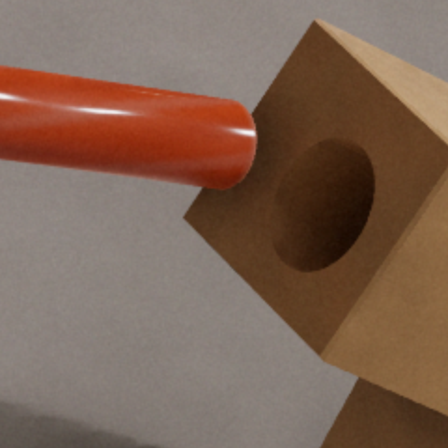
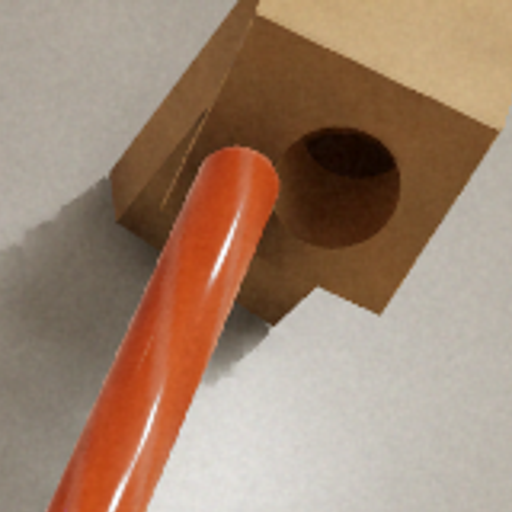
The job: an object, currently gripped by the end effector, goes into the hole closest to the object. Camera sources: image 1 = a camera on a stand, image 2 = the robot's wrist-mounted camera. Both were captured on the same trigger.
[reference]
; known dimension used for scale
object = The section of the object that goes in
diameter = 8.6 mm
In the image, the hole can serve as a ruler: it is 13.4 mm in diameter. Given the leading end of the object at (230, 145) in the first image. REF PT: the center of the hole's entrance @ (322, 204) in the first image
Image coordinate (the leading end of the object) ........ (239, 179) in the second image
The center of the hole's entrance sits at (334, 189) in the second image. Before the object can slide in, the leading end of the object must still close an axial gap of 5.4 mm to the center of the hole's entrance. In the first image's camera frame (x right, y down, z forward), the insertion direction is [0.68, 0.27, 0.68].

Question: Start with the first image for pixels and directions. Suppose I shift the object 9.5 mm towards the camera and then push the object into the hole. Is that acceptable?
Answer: No. Swing the object's back end 13° up in the image, pivoting on its leading end. Then make that move, and push it straight in.
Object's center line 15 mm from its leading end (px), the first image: (105, 127)
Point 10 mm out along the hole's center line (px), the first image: (249, 171)
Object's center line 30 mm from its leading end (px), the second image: (151, 383)
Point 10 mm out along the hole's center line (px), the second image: (317, 234)
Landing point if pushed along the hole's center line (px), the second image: (250, 156)
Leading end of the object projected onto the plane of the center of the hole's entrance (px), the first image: (268, 163)
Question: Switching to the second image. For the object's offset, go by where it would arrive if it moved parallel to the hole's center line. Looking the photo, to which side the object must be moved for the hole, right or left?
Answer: Right
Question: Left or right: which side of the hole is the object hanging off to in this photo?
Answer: left
